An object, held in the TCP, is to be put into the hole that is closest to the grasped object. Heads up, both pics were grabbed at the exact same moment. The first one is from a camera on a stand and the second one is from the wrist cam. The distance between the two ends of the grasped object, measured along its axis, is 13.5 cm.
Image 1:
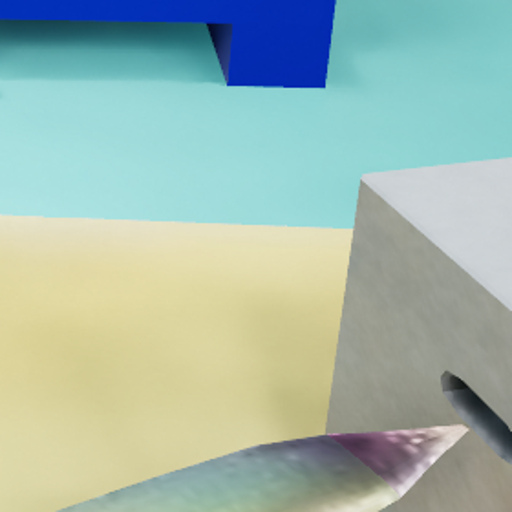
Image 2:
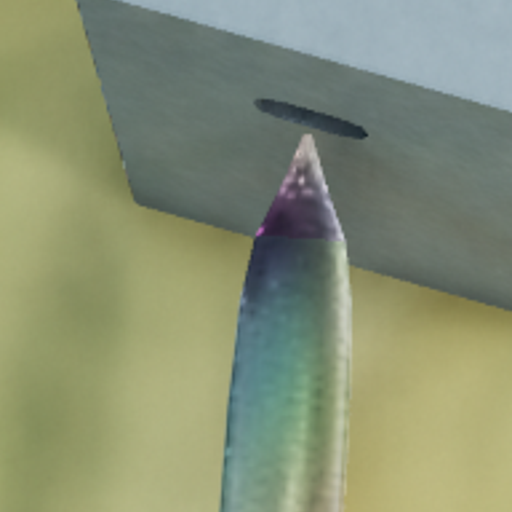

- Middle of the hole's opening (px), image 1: (480, 417)
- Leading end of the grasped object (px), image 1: (465, 427)
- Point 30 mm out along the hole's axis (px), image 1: (229, 452)
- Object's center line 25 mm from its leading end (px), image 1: (285, 491)
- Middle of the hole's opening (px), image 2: (310, 118)
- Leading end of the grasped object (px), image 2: (307, 133)
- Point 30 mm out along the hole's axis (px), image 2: (241, 324)
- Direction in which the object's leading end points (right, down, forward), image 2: [0.05, -0.97, 0.24]
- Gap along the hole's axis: 2 mm
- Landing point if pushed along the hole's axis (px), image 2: (311, 123)
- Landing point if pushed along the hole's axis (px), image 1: (479, 425)
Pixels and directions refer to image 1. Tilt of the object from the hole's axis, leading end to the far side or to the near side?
Far side
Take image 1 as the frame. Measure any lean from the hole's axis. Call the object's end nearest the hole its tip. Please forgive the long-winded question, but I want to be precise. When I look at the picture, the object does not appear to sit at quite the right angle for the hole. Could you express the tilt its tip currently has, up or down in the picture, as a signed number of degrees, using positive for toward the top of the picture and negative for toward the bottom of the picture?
+9°
